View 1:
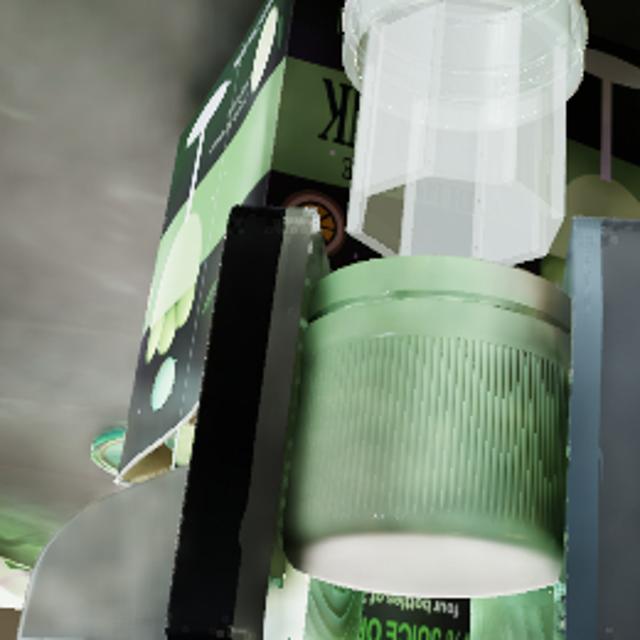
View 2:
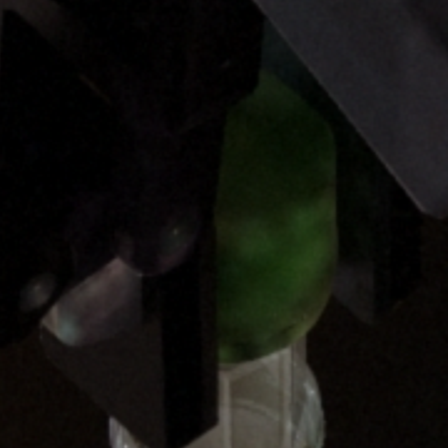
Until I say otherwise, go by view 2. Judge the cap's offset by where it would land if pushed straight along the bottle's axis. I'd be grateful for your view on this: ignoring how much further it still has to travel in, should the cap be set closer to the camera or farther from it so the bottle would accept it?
farther
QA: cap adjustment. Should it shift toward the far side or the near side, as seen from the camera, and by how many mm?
Far side, 1.7 mm
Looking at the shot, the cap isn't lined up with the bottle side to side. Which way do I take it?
Left
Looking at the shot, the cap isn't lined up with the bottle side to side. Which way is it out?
Right
